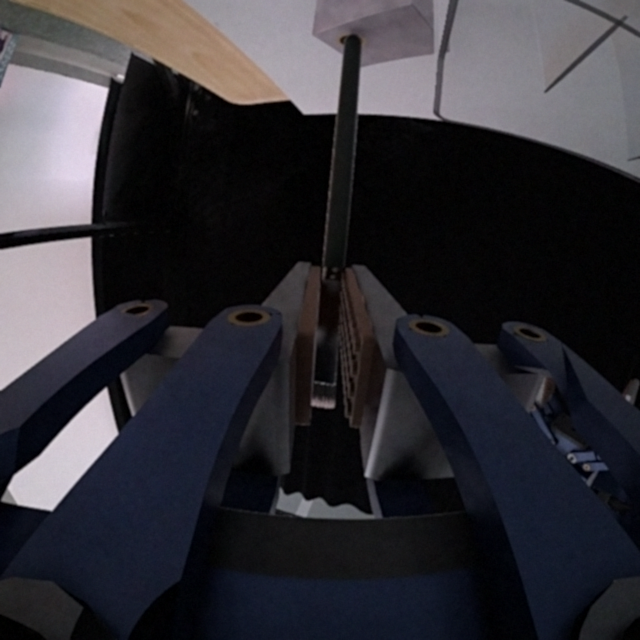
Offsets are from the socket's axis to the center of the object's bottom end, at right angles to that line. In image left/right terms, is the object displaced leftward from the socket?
No
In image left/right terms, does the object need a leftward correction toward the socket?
Yes
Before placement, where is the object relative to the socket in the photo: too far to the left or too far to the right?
It's too far to the right.
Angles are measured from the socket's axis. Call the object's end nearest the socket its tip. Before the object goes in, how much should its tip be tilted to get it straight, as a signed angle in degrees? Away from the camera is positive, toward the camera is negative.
-10°
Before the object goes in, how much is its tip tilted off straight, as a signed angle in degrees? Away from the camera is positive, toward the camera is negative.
+10°
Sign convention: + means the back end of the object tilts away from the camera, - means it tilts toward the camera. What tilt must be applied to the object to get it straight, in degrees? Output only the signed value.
+10
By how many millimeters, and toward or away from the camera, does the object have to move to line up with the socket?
7.5 mm away from the camera.
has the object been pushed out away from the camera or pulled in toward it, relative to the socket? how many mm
pulled in toward the camera, 7.5 mm
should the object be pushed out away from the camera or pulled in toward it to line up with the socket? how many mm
pushed out away from the camera, 7.5 mm
